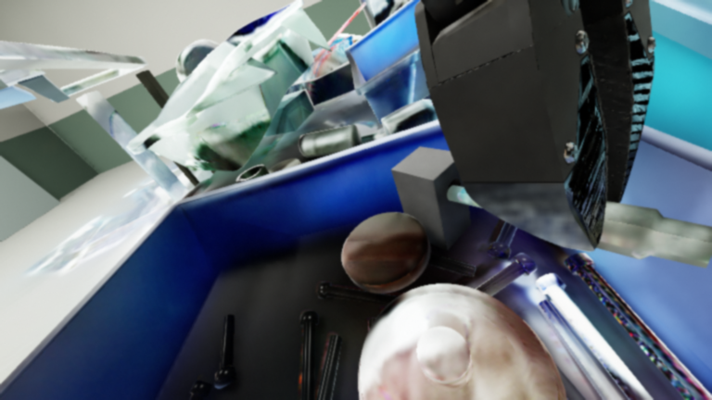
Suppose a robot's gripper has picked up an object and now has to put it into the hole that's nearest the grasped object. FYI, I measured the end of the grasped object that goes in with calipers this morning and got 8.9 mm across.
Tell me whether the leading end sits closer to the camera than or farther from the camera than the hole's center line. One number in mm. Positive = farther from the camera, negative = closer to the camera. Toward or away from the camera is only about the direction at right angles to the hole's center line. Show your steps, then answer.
Leading end at (452, 192), hole at (454, 189)
Gap along the axis ≈ 2.7 mm
Pushed straight in, it lands at (447, 191)
Its miss has a component of 5.2 px closer to the camera
Scale that way ≈ 0.9 px/mm
Offset = 5.2 / 0.9 = 5.8 mm
Answer: -5.8

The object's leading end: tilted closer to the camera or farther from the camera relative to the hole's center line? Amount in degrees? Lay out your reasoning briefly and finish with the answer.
If it were straight, the object would be seen about 61° from end-on
It's seen about 57° from end-on
Its tail end leans 61 - 57 = 4° closer to the camera, so its leading end points farther from the camera
Answer: 4° farther

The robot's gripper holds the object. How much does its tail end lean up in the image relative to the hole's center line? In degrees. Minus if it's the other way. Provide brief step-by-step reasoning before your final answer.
Leading end at (452, 192)
50 mm back along its center line: (558, 215)
If it were straight, that would be at (557, 222)
The difference has a component of 7.2 px up in the image
At about 2.44 px/mm, that's 7.2 / 2.44 = 3.0 mm
Its tail end leans asin(3.0 / 50) = 3° that way, so its leading end points down in the image
Answer: 3
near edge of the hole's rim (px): (448, 187)
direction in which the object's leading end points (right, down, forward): [-0.58, -0.21, 0.79]
